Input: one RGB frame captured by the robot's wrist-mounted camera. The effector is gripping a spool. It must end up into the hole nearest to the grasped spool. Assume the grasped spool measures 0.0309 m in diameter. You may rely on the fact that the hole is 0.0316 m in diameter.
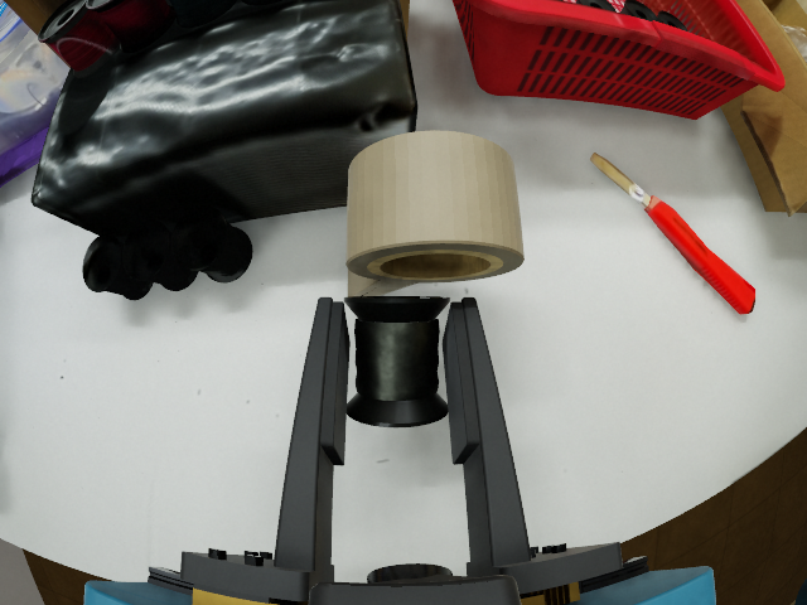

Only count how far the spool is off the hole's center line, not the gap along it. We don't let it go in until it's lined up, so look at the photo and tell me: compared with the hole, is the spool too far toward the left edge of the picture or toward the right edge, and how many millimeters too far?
Toward the left edge, 11 mm
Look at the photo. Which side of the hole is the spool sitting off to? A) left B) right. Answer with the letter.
A
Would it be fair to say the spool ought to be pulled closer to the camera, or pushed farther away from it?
pulled
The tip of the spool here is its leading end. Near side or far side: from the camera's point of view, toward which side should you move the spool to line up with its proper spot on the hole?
Near side
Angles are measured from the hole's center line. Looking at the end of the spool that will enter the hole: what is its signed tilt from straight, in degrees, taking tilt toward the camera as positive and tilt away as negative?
9.1°
